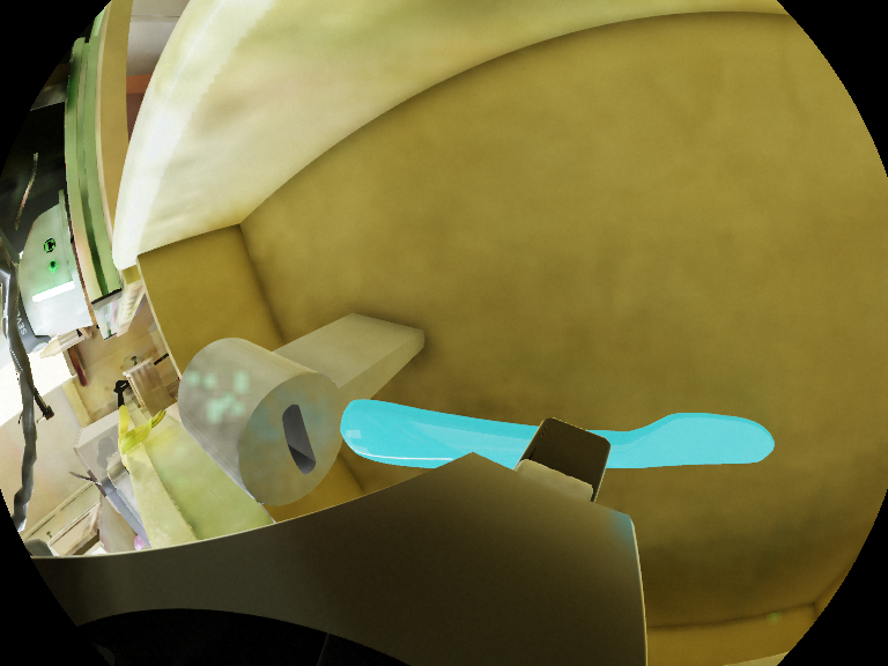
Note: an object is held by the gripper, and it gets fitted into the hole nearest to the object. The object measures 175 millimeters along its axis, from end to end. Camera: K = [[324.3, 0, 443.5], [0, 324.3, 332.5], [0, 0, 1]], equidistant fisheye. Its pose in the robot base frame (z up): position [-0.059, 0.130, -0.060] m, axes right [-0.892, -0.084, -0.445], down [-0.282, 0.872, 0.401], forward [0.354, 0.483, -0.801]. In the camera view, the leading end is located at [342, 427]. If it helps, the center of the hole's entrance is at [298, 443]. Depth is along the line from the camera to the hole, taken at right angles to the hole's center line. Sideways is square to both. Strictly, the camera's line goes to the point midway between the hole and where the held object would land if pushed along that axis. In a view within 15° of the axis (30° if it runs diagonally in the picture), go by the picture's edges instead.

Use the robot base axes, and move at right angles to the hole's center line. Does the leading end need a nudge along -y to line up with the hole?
yes

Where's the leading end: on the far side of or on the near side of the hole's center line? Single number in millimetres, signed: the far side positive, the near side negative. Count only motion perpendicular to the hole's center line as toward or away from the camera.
10

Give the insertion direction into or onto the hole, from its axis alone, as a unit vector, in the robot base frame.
[1.00, 0.07, 0.00]

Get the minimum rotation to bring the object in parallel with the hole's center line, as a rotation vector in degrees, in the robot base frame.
[-1, 18, 0]

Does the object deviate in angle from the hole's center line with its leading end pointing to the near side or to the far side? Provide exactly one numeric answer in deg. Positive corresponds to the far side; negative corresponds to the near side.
-10

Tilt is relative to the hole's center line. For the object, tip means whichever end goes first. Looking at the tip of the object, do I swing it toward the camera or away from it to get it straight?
Away

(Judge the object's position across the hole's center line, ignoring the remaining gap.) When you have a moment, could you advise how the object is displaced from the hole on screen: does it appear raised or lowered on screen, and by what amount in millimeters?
Raised, 12 mm

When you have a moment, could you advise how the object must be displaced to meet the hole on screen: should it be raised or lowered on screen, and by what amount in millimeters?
Lowered, 12 mm

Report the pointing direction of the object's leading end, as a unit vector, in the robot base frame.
[0.95, 0.07, 0.31]

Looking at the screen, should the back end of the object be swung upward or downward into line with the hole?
downward

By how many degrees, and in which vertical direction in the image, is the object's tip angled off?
15° down

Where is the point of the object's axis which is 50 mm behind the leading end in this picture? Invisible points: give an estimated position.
[496, 448]

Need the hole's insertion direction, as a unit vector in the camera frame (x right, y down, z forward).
[-0.90, -0.22, 0.39]

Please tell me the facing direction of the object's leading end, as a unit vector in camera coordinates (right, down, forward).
[-0.99, -0.08, 0.12]

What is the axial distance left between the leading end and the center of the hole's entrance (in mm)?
6 mm

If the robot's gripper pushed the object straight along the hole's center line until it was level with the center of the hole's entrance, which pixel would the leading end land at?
[330, 421]

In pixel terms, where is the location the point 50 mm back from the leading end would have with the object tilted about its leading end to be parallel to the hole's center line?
[486, 487]
